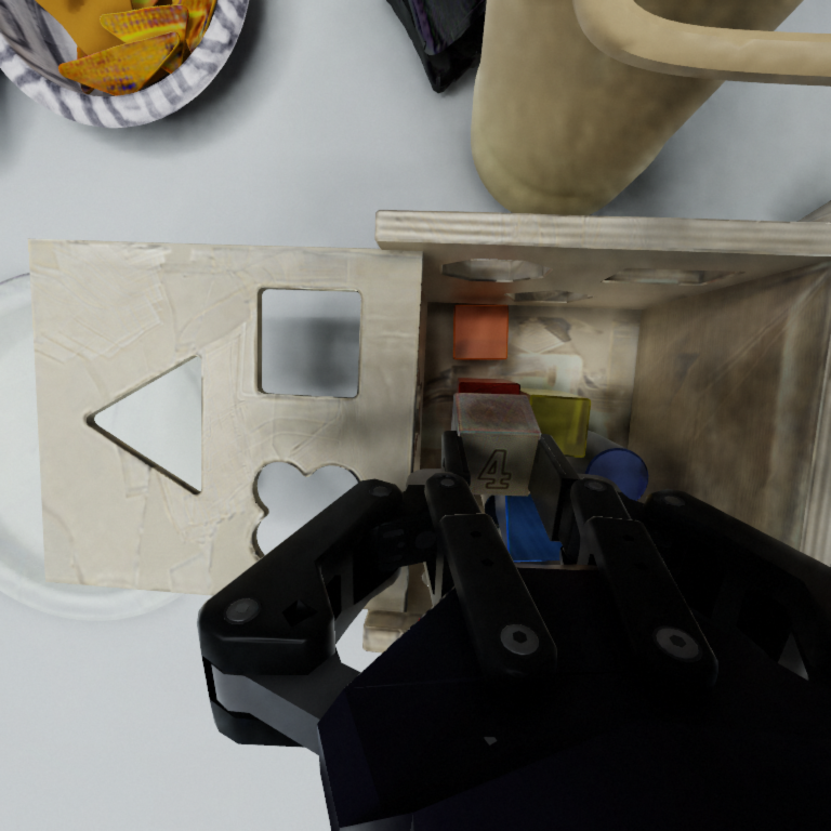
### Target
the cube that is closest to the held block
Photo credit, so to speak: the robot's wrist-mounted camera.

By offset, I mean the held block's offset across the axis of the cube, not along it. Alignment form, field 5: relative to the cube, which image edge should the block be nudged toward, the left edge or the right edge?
Right edge
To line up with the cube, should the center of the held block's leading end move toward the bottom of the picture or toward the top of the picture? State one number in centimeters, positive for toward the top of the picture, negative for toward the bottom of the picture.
0.1
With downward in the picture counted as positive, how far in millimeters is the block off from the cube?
+1 mm
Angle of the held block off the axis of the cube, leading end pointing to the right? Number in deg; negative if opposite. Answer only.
-3
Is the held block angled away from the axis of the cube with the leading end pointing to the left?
Yes
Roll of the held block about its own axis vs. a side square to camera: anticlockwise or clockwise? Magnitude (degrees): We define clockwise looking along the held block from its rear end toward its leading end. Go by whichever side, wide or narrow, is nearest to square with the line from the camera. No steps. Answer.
16° clockwise
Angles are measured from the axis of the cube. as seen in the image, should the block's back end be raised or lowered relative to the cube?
it should be raised.
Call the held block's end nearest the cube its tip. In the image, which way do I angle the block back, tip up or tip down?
Tip down
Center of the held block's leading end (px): (486, 423)
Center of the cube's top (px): (488, 413)
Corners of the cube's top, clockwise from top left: (458, 381), (521, 383), (518, 444), (456, 442)
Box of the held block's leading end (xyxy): [449, 391, 527, 452]
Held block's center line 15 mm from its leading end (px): (491, 445)
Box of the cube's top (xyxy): [456, 381, 521, 444]
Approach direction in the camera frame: [0.08, -0.12, 0.99]
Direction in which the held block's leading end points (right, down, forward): [0.01, -0.54, 0.84]
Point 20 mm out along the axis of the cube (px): (492, 418)
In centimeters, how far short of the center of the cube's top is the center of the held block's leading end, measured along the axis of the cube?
Hard to tell when looking along the axis: about 1.5 to 3.8 cm. A side view would help.
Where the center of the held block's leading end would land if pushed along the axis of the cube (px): (482, 415)
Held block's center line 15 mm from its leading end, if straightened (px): (489, 428)
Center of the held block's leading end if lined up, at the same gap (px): (493, 420)
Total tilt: 26°
